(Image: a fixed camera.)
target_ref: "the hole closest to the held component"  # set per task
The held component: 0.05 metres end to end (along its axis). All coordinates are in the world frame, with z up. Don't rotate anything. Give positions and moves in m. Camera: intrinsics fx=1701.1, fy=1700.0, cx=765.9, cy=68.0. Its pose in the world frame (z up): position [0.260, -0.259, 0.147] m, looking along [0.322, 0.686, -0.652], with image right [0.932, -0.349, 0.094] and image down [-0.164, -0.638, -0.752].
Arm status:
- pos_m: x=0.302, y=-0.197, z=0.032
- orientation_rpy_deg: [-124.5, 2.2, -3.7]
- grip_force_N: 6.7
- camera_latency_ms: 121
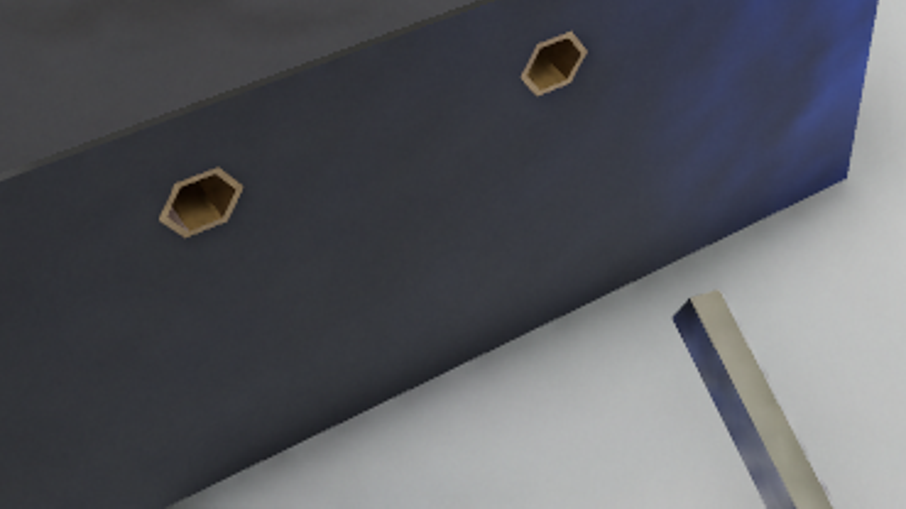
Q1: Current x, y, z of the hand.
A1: x=0.302, y=-0.197, z=0.032
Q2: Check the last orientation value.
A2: [-124.5, 2.2, -3.7]
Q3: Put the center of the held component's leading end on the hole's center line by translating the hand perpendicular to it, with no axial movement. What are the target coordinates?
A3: x=0.306, y=-0.196, z=0.035
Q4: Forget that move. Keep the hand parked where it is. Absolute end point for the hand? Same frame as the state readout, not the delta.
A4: x=0.302, y=-0.197, z=0.032
